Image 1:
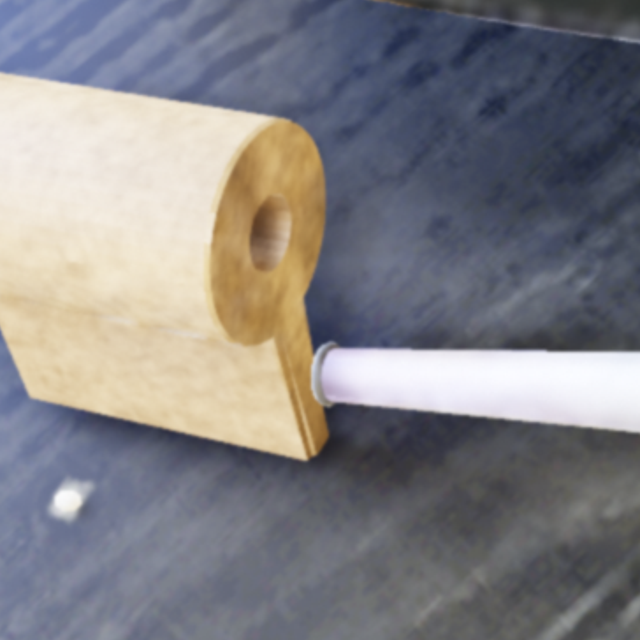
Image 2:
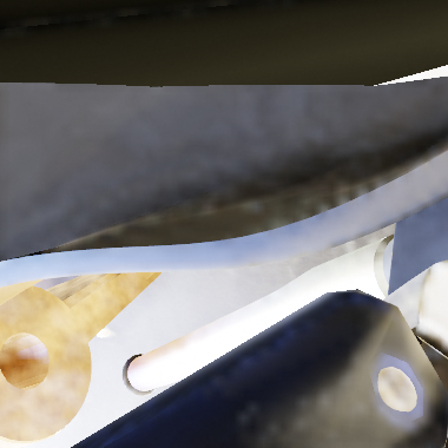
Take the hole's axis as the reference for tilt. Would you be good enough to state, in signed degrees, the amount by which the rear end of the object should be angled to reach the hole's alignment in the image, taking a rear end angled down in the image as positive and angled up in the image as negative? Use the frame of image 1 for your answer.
+7°

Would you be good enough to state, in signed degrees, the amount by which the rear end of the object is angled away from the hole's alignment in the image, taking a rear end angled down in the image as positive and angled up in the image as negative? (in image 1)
-7°

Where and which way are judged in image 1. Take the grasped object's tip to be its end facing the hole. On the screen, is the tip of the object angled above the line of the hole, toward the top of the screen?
No

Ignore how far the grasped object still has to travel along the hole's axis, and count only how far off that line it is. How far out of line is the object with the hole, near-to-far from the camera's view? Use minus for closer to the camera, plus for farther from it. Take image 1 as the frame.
-1.6 mm

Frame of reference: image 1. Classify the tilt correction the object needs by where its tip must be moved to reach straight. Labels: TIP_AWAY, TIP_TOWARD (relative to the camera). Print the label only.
TIP_TOWARD

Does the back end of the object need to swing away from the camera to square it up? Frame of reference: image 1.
Yes

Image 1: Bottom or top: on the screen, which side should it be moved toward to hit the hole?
top

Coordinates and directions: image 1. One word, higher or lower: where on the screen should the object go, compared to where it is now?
higher

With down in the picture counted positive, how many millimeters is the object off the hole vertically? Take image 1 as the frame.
12.3 mm
